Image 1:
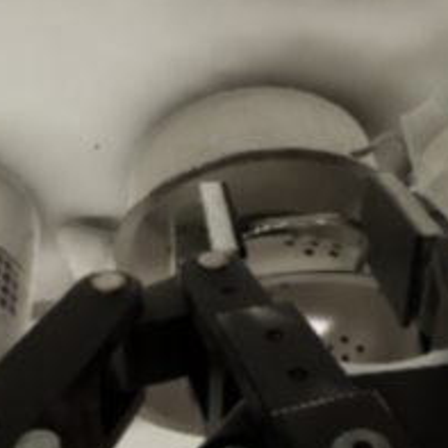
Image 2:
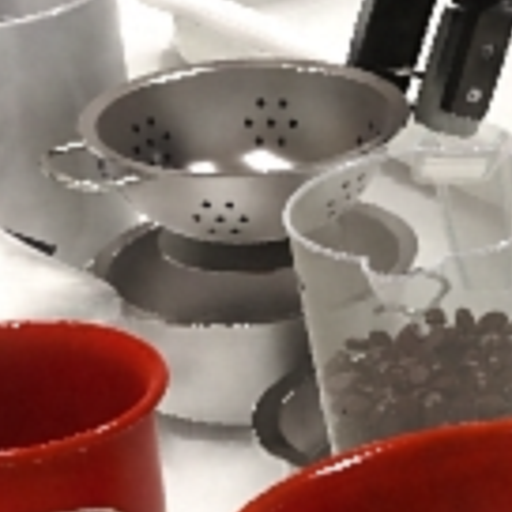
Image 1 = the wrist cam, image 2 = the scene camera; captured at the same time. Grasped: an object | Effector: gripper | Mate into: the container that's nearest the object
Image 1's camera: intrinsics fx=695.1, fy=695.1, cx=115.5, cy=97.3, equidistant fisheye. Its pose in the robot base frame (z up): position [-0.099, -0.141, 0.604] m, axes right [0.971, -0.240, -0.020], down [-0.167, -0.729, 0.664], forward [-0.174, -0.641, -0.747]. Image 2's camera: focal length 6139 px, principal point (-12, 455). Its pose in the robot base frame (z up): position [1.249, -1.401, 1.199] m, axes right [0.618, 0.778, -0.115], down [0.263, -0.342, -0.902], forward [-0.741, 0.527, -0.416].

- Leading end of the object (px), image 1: (262, 266)
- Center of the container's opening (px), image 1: (262, 252)
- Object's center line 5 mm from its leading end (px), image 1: (263, 278)
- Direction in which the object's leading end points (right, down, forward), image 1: [0.02, -0.63, 0.78]
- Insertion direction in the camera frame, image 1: [0.02, -0.66, 0.75]
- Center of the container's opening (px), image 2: (253, 258)
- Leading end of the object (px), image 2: (250, 240)
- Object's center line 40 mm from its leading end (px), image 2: (242, 117)
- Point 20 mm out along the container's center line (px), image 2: (246, 197)
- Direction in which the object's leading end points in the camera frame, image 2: [0.07, 0.91, 0.40]
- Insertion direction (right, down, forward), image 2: [0.12, 0.90, 0.42]
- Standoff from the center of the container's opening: 6 mm
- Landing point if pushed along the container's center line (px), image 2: (252, 257)
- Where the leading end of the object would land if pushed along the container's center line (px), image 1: (260, 252)
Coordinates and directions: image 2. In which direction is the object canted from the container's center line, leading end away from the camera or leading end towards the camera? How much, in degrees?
Towards, 1°
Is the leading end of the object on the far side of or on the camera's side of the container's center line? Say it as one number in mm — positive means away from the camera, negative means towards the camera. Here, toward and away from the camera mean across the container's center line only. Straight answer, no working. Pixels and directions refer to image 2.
+1
